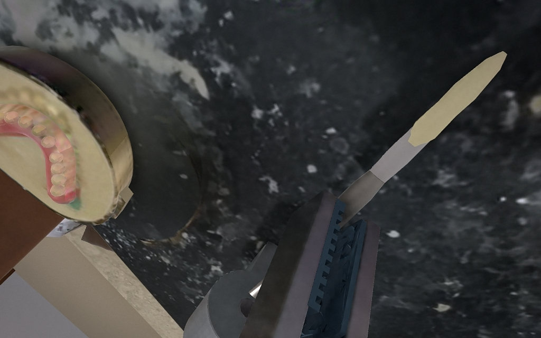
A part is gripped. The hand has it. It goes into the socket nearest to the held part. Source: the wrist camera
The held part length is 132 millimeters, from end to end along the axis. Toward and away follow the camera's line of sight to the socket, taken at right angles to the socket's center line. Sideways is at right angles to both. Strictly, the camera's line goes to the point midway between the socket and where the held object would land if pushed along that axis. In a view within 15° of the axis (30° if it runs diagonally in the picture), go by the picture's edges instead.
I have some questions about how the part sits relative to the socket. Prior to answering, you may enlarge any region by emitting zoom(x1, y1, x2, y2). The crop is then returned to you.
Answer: zoom(180, 238, 280, 338)
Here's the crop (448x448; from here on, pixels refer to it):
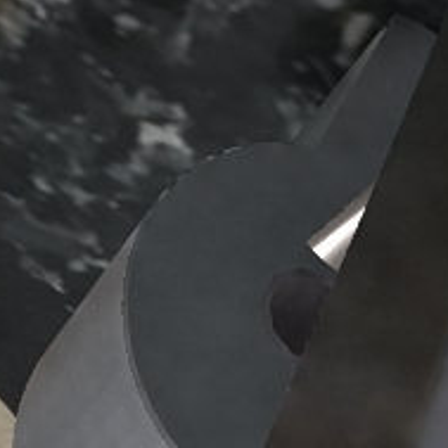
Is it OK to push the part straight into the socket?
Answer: No. Swing the part's rear end 2° to the left and 12° toward the viewer, pivoting on its leading end. Move the part 0.003 m to the right and 0.008 m away from the viewer. Then guide it straight in.
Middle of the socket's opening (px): (310, 319)
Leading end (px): (328, 259)
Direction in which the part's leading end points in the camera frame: [-0.57, 0.70, 0.43]
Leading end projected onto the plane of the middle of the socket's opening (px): (246, 347)
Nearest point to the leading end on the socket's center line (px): (395, 231)
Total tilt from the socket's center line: 13°
